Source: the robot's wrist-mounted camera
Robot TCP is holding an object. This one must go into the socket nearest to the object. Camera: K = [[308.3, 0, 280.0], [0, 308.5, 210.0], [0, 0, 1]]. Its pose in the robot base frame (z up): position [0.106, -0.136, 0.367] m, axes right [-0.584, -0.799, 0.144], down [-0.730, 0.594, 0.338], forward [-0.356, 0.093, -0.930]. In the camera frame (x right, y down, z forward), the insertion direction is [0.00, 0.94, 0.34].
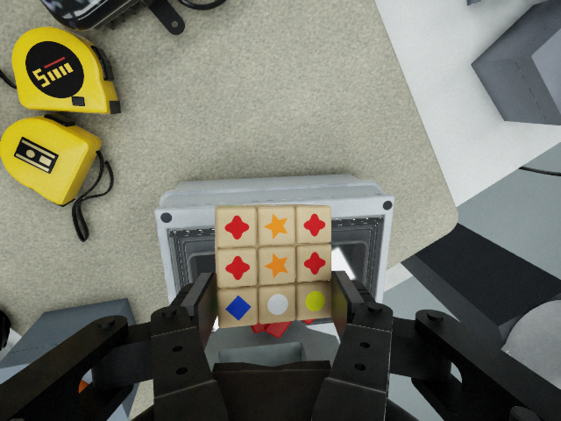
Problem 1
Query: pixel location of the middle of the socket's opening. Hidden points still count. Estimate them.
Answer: (264, 381)
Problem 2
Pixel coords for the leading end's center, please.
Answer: (267, 304)
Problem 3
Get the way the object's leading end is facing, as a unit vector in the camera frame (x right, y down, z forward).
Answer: [0.01, 1.00, 0.04]
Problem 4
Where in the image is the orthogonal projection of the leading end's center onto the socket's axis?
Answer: (262, 312)
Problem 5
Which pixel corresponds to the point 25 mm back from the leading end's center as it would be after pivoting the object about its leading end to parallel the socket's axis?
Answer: (266, 263)
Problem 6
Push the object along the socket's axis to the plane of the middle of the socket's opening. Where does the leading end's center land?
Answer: (268, 372)
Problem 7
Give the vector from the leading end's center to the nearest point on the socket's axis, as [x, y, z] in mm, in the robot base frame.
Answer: [1.8, 2.5, 6.2]
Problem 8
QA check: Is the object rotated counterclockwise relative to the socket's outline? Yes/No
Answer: Yes
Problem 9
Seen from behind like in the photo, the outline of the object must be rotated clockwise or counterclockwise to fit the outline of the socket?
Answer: clockwise
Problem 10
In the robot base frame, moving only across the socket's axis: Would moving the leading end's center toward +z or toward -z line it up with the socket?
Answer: +z
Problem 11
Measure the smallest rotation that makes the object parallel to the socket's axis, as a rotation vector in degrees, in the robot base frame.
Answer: [-10, -14, 2]
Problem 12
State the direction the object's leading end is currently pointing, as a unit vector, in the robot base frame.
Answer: [-0.75, 0.59, 0.30]
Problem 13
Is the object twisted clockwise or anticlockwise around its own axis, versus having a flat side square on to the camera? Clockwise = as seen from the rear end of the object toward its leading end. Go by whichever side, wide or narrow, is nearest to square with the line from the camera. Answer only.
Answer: anticlockwise
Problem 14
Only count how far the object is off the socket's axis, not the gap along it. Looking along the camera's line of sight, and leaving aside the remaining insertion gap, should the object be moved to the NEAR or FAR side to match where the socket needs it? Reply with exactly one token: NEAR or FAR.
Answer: NEAR
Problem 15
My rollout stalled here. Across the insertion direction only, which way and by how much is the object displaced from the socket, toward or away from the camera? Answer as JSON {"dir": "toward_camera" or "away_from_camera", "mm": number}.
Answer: {"dir": "away_from_camera", "mm": 6.4}
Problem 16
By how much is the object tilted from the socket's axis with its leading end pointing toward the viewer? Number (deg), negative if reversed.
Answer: 18
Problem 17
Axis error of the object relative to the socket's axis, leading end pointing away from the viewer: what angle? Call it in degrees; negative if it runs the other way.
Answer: -18
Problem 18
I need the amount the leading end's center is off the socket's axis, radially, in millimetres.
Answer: 6.9
